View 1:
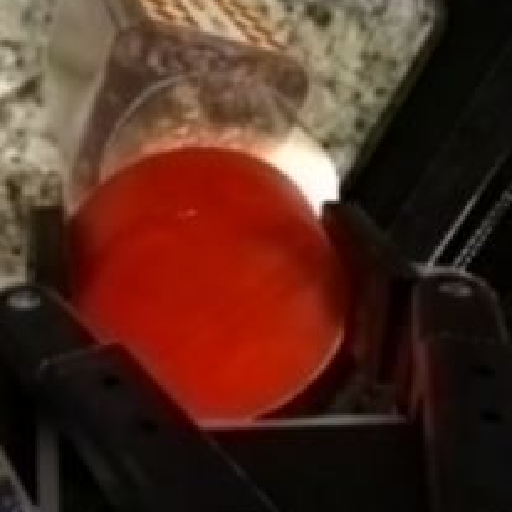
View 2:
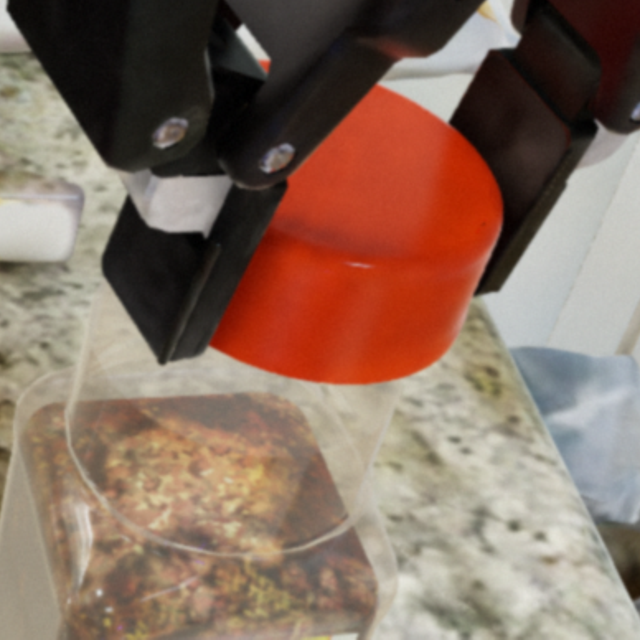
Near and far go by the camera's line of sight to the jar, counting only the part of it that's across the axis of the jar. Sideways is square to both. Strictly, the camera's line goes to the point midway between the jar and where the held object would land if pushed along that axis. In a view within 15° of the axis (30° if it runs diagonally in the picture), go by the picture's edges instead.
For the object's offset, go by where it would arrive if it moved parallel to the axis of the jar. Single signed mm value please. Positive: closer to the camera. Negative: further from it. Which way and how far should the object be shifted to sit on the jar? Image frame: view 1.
0.8
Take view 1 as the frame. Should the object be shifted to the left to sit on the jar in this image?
No
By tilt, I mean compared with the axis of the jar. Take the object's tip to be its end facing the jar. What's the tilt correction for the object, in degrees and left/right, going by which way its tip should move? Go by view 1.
3° left
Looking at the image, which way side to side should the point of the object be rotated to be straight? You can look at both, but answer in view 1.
Left
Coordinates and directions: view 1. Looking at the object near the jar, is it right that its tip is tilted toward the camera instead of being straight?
No
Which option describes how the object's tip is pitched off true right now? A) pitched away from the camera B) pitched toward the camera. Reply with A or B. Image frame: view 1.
A
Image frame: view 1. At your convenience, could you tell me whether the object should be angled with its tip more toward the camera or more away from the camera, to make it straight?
Toward
